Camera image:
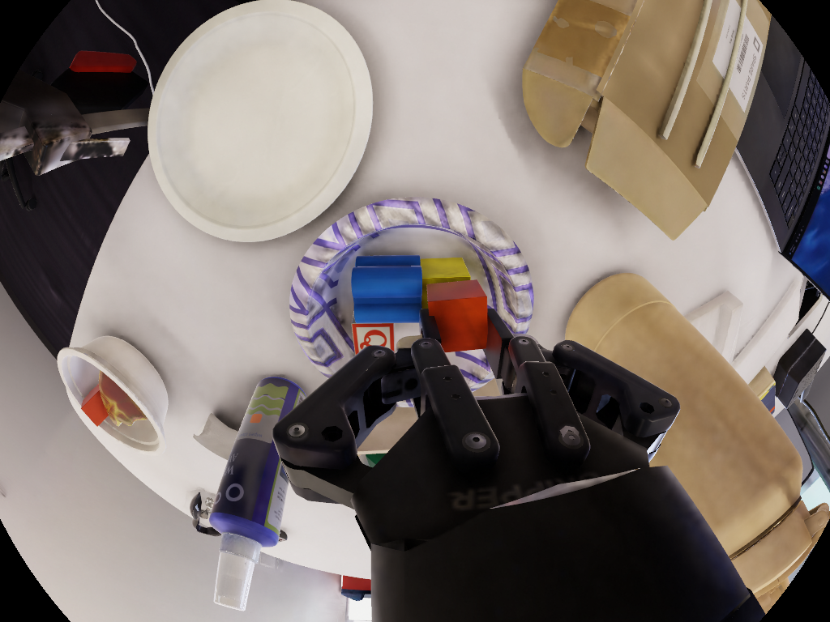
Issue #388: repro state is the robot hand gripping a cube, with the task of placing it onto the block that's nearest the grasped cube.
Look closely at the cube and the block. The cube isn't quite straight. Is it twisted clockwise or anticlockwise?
anticlockwise
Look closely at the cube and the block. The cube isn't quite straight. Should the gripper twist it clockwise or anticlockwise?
clockwise
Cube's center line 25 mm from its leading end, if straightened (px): (460, 330)
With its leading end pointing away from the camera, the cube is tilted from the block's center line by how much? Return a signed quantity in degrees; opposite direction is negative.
10
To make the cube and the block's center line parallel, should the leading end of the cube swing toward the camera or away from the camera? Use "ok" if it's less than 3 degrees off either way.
Toward
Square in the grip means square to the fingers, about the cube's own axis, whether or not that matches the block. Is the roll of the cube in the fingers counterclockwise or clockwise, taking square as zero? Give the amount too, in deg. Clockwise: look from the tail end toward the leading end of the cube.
Counterclockwise, 7 degrees
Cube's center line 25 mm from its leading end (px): (458, 323)
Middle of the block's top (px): (445, 299)
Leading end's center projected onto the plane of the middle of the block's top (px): (452, 300)
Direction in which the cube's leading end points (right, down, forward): [0.02, -0.38, 0.93]
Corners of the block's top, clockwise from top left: (420, 278), (471, 276), (468, 318), (421, 320)
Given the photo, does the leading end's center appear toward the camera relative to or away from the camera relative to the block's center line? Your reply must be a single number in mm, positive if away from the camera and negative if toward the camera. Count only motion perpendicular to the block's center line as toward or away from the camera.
1.6
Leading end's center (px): (453, 305)
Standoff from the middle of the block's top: 6.2 mm
